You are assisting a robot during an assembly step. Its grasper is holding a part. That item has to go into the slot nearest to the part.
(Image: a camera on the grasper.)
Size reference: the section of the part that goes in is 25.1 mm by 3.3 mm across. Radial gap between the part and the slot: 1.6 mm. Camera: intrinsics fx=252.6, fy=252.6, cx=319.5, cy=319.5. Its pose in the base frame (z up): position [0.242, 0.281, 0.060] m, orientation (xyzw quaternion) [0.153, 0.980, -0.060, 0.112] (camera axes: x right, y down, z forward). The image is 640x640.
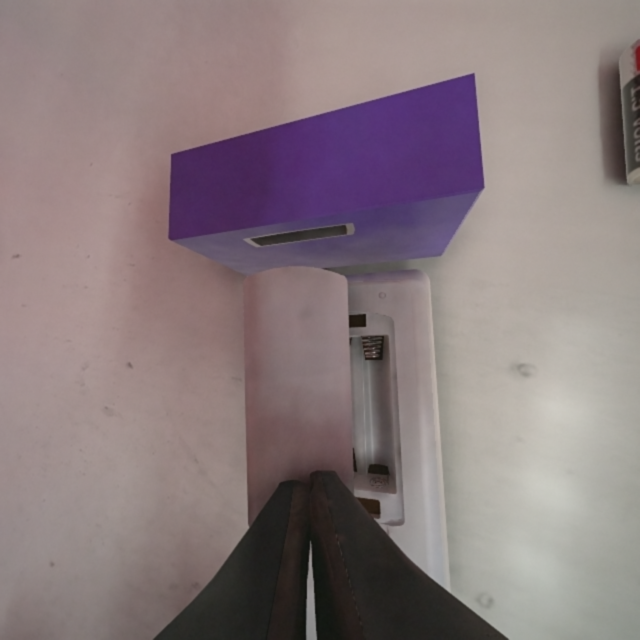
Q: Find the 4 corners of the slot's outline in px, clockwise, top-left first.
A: (248, 238), (345, 224), (349, 234), (259, 246)

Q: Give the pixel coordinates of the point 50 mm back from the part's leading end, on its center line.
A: (301, 473)

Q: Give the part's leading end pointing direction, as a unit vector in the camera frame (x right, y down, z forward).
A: [-0.03, -1.00, 0.02]

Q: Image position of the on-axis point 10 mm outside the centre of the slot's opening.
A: (299, 270)

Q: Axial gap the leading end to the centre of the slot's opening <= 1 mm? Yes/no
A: No

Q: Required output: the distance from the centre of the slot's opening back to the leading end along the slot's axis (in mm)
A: 12.1 mm

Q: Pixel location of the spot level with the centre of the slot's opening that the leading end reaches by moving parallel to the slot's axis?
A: (294, 219)

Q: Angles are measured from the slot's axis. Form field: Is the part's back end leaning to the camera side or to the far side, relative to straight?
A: The back end leans 4° to the far side.

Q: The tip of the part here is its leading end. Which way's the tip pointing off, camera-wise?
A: Toward the camera.

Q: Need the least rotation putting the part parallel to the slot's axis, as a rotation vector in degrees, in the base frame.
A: [4, -1, 1]

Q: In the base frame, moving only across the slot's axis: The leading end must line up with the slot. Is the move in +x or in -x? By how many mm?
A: +x, 2.1 mm

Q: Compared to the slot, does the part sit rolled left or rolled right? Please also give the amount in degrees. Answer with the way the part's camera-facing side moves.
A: Right, 19°

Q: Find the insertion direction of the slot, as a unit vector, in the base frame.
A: [-0.27, -0.96, 0.00]

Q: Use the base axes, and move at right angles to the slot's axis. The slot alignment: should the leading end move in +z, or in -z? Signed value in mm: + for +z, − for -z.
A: -9.4

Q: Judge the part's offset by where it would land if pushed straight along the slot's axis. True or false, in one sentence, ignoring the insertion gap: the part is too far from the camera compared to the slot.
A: False, it is not too far from the camera.

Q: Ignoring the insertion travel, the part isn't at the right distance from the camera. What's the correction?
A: Move it farther from the camera.

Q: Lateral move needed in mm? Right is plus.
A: 0.9 mm
